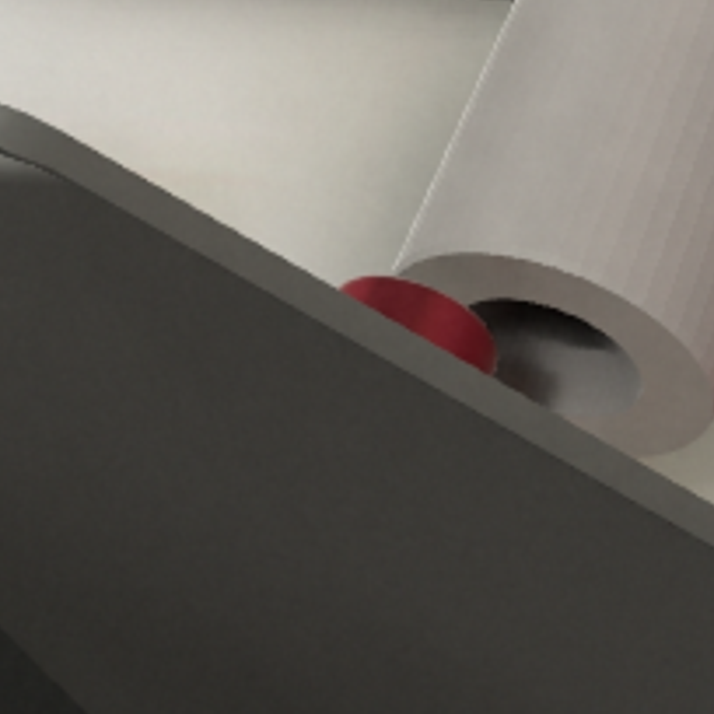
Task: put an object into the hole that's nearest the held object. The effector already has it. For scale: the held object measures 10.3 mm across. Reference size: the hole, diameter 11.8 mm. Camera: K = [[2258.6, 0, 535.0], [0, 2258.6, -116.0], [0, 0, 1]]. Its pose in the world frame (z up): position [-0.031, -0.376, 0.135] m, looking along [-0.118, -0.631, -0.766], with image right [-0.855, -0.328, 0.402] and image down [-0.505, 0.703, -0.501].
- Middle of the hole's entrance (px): (546, 359)
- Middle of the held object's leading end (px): (423, 307)
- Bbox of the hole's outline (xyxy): [452, 299, 642, 417]
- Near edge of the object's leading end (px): (438, 265)
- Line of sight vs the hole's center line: 61.7°
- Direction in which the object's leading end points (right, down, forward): [0.32, -0.71, 0.62]
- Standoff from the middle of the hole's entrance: 2.1 mm
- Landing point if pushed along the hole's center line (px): (437, 276)
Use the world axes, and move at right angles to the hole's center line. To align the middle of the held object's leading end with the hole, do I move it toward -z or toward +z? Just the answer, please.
-z
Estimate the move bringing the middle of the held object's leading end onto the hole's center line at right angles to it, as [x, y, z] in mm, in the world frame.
[-8.3, 0.0, -2.2]
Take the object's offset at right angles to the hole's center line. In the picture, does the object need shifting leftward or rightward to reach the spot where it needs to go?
It needs shifting rightward.
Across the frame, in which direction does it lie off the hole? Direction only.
left
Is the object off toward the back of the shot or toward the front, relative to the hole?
Toward the front
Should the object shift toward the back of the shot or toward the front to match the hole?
Toward the back
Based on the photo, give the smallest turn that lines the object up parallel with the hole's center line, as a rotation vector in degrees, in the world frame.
[1, 0, -1]
